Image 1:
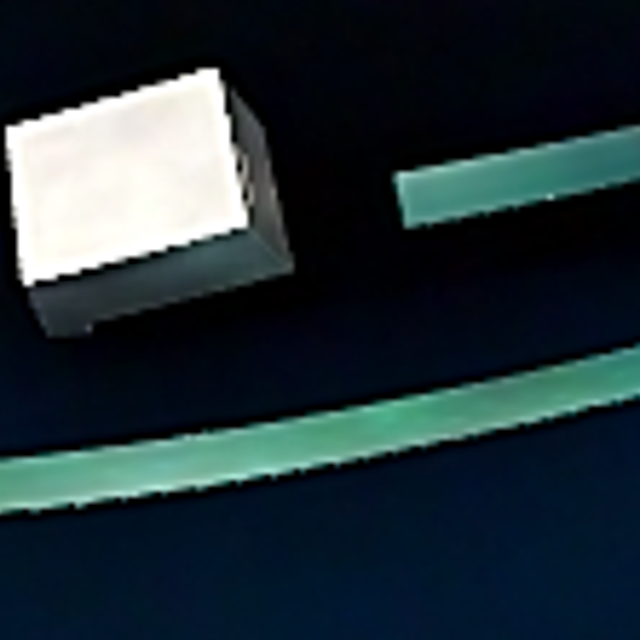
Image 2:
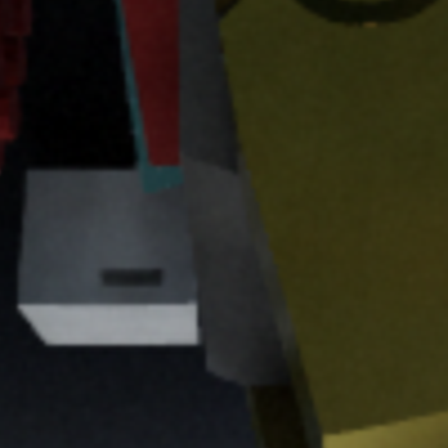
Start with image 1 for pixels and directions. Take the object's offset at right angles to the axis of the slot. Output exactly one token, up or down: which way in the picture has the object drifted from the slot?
down
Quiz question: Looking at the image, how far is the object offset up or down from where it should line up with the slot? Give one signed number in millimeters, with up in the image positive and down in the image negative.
-9.3 mm
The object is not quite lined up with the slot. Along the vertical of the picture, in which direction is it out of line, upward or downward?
Downward
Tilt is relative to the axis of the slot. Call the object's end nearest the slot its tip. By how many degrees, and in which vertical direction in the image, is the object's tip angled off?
6° up
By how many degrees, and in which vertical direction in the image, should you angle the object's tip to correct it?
6° down
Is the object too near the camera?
No
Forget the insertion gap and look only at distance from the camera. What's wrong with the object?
Too far from the camera.
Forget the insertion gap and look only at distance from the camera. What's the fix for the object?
Move it toward the camera.
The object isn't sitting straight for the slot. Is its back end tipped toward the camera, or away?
Away
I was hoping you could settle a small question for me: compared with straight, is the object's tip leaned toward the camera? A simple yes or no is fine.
Yes
